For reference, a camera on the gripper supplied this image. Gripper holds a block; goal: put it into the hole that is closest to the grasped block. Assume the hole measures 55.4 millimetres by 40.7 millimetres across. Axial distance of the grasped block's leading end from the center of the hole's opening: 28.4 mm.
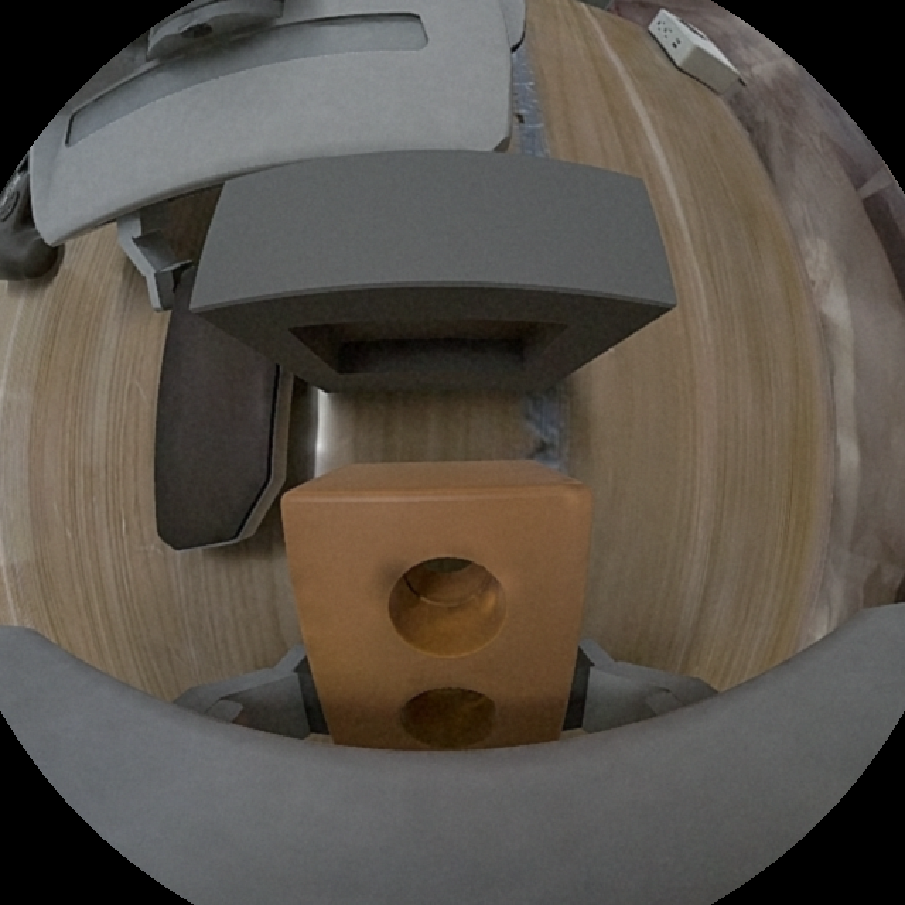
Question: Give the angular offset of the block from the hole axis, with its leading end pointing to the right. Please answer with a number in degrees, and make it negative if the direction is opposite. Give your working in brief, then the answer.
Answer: Leading end at (437,472)
50 mm back along its center line: (444,667)
If it were straight, that would be at (441,681)
The difference has a component of 3.2 px to the right
At about 4.11 px/mm, that's 3.2 / 4.11 = 0.8 mm
Its back end leans asin(0.8 / 50) = 1° that way, so its leading end points to the left
Answer: -1
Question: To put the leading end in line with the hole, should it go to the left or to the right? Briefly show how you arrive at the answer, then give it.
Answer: Leading end at (437,472), hole at (428,351)
Gap along the axis ≈ 28.4 mm
Pushed straight in, it lands at (436,339)
Its miss has a component of 7.4 px to the right
Scale that way ≈ 4.41 px/mm
Offset = 7.4 / 4.41 = 1.7 mm
Answer: left
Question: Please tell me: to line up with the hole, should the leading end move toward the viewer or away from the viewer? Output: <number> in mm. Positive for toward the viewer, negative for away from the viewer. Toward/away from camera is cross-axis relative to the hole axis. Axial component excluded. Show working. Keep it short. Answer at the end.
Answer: Leading end at (437,472), hole at (428,351)
Gap along the axis ≈ 28.4 mm
Pushed straight in, it lands at (436,339)
Its miss has a component of 11.7 px toward the viewer
Scale that way ≈ 1.35 px/mm
Offset = 11.7 / 1.35 = 8.7 mm
Answer: -8.7
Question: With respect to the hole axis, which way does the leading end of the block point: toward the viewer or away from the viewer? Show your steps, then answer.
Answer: Leading end at (437,472)
50 mm back along its center line: (444,667)
If it were straight, that would be at (441,681)
The difference has a component of 12.2 px away from the viewer
At about 2.17 px/mm, that's 12.2 / 2.17 = 5.6 mm
Its back end leans asin(5.6 / 50) = 6° that way, so its leading end points toward the viewer
Answer: toward
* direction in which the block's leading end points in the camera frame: [-0.02, -1.00, -0.09]
